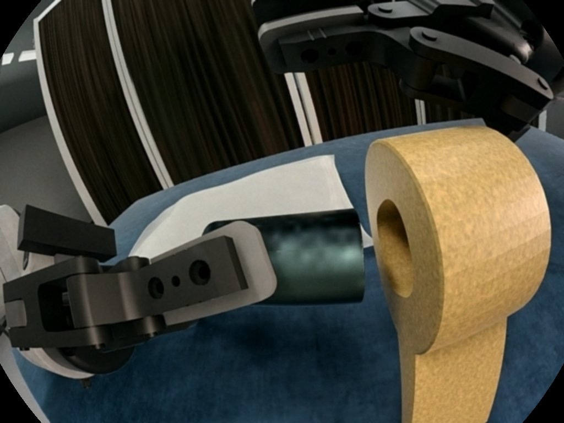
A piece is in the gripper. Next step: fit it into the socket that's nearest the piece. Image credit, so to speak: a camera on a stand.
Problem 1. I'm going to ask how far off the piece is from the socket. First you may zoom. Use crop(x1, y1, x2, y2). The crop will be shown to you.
crop(230, 100, 440, 310)
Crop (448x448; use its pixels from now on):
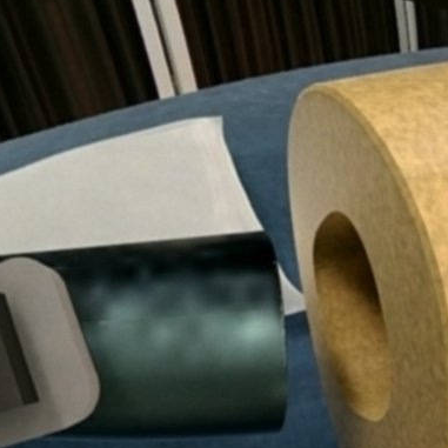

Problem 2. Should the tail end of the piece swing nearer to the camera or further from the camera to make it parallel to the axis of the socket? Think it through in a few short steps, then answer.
Leading end at x=268, y=332
20 mm back along its center line: x=147, y=341
If it were straight, that would be at x=149, y=355
The difference has a component of 0.7 px nearer to the camera
At about 1.02 px/mm, that's 0.7 / 1.02 = 0.7 mm
Its tail end leans asin(0.7 / 20) = 2° that way, so its leading end points further from the camera
=> further

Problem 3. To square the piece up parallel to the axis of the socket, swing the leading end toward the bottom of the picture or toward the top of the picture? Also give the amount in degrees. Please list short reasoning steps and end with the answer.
Leading end at x=268, y=332
20 mm back along its center line: x=147, y=341
If it were straight, that would be at x=149, y=355
The difference has a component of 14.1 px toward the top of the picture
At about 5.97 px/mm, that's 14.1 / 5.97 = 2.4 mm
Its tail end leans asin(2.4 / 20) = 7° that way, so its leading end points toward the bottom of the picture
=> up, 7°
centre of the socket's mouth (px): x=345, y=318
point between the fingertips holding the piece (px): x=79, y=349
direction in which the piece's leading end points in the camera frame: [0.98, -0.09, -0.20]
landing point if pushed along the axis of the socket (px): x=345, y=314
